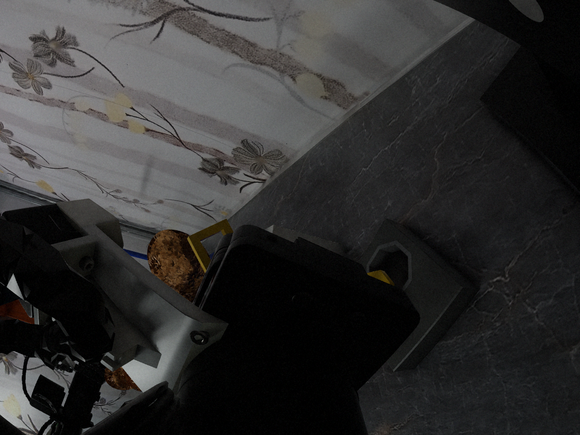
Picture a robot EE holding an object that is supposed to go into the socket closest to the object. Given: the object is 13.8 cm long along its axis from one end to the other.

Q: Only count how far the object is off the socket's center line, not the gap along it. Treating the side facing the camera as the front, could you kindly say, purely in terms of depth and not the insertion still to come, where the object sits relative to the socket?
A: Behind it

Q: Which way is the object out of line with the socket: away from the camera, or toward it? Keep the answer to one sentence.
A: It is out of line away from the camera.

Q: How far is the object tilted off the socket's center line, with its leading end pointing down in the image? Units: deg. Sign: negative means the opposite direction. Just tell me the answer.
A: 5

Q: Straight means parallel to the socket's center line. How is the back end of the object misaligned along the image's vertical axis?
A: Tilted up

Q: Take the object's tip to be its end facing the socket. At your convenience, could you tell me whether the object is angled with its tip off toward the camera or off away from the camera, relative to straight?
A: Toward

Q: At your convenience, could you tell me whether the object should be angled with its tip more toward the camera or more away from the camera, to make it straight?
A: Away

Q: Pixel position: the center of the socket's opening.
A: [387, 272]

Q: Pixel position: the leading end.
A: [375, 297]

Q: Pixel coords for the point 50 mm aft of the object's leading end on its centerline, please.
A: [319, 281]

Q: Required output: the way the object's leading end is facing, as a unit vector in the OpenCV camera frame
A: [0.86, 0.35, 0.36]

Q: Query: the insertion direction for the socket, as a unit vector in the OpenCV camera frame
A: [0.86, 0.26, 0.45]

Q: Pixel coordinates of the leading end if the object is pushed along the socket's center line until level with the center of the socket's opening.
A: [380, 298]

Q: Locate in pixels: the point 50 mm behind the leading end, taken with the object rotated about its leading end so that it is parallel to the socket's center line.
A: [321, 289]

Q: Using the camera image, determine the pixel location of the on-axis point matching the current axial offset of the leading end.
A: [382, 270]

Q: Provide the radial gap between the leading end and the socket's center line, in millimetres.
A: 20 mm
